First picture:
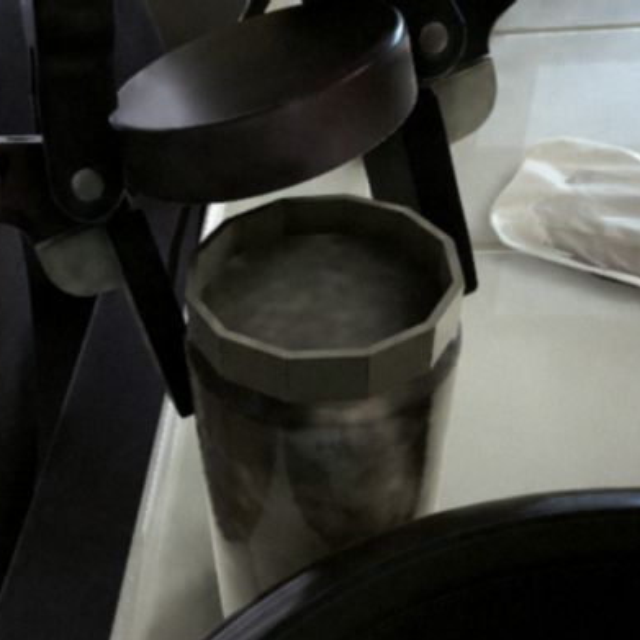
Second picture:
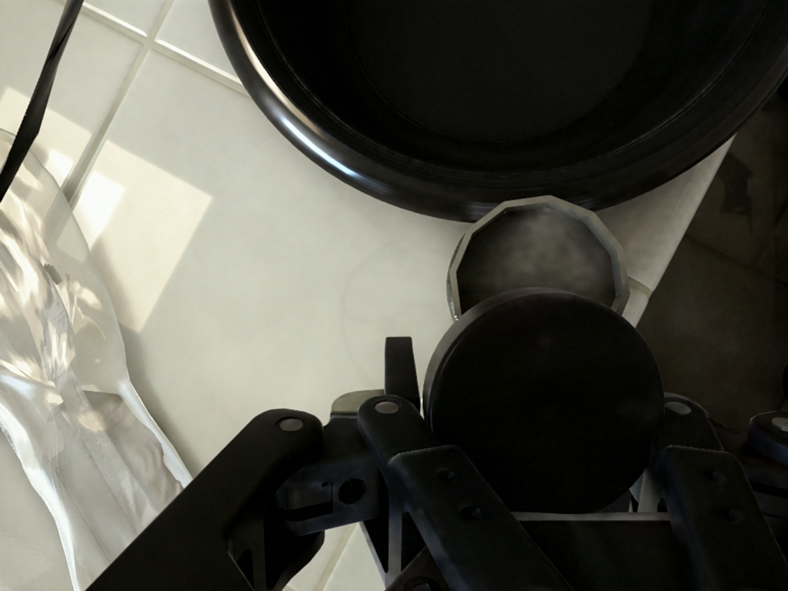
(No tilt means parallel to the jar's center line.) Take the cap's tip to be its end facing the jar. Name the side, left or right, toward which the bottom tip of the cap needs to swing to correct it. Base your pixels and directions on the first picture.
left
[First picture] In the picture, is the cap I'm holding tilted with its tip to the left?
No
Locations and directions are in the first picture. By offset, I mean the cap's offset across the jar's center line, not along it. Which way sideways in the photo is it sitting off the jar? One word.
left
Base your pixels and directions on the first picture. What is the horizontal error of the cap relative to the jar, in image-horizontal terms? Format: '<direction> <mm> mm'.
left 7 mm
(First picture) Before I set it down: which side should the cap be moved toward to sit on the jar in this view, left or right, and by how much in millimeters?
Right, 7 millimeters
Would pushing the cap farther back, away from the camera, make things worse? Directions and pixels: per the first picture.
Yes
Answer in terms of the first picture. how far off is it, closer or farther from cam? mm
farther, 23 mm
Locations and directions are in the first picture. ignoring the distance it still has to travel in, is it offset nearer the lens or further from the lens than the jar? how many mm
further from the lens, 23 mm
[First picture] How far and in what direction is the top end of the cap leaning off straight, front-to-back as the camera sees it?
6° away from the camera
